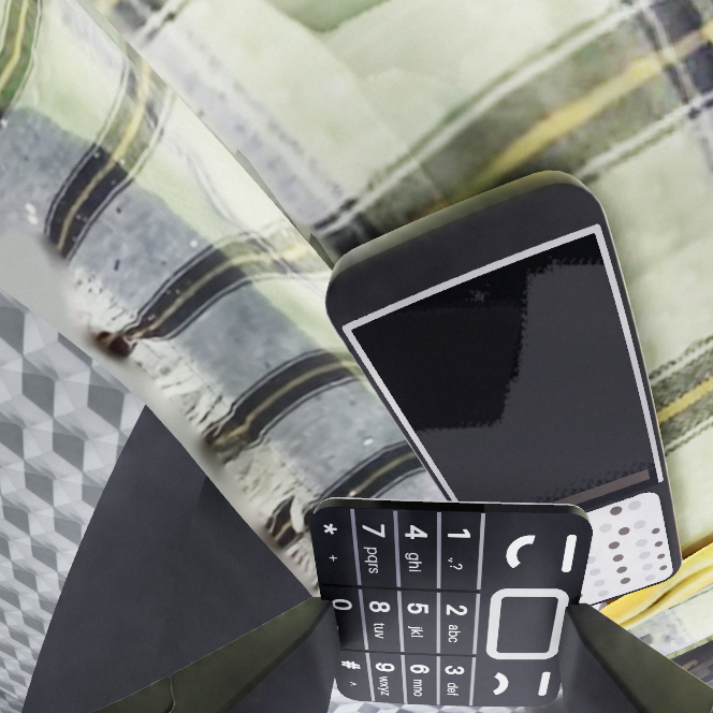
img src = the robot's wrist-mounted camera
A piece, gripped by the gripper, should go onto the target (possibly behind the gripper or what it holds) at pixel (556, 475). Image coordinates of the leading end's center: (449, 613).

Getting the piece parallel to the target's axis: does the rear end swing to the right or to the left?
right

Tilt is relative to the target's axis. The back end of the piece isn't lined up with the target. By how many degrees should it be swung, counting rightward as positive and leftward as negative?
+3°

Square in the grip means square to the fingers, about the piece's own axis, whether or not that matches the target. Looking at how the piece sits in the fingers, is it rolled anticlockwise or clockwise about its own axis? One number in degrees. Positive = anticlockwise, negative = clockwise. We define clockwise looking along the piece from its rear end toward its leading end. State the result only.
-1

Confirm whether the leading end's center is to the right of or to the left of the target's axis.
left

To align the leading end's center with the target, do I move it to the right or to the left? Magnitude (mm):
25 mm right

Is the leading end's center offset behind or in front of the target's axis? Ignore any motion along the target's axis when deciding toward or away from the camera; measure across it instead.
in front

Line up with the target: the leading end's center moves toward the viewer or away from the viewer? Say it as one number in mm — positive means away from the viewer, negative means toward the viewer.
7

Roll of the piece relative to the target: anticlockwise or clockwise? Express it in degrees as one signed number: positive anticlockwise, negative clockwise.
-25

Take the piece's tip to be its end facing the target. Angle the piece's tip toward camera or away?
toward

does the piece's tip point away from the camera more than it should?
yes
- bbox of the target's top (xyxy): [305, 168, 686, 627]
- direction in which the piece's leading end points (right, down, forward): [0.02, -0.47, 0.88]
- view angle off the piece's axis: 45°
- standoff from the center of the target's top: 34 mm
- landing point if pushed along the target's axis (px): (438, 473)
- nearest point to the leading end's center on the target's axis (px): (592, 608)
